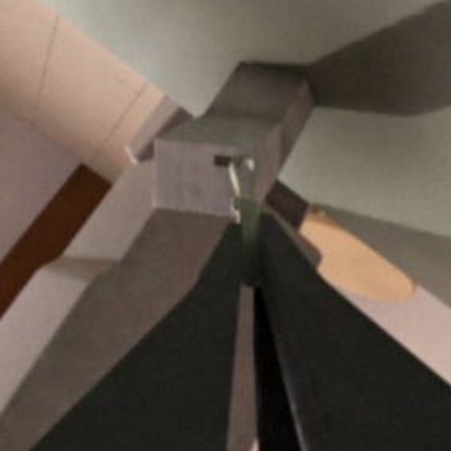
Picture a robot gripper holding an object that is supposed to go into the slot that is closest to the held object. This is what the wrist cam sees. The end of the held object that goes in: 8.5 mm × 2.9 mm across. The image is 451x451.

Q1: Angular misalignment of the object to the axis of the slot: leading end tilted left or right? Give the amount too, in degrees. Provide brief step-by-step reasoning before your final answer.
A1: Leading end at (243, 157)
50 mm back along its center line: (246, 216)
If it were straight, that would be at (194, 206)
The difference has a component of 50.6 px right
At about 3.94 px/mm, that's 50.6 / 3.94 = 12.8 mm
Its back end leans asin(12.8 / 50) = 15° that way, so its leading end points left
Answer: left, 15°
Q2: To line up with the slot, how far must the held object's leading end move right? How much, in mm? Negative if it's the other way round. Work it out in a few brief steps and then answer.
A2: Leading end at (243, 157), slot at (227, 161)
Gap along the axis ≈ 1.9 mm
Pushed straight in, it lands at (244, 156)
Its miss has a component of 17.6 px right
Scale that way ≈ 2.8 px/mm
Offset = 17.6 / 2.8 = 6.3 mm
Answer: -6.3
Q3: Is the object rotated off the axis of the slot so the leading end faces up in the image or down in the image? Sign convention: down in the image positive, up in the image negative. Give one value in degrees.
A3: -2
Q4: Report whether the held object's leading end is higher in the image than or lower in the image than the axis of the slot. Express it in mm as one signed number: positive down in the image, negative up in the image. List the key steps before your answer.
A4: Leading end at (243, 157), slot at (227, 161)
Gap along the axis ≈ 1.9 mm
Pushed straight in, it lands at (244, 156)
Its miss has a component of 6.2 px up in the image
Scale that way ≈ 2.81 px/mm
Offset = 6.2 / 2.81 = 2.2 mm
Answer: -2.2
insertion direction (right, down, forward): [0.22, -0.13, 0.97]
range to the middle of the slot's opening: 17.7 cm
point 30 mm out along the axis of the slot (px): (199, 187)
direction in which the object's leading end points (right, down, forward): [-0.04, -0.18, 0.98]
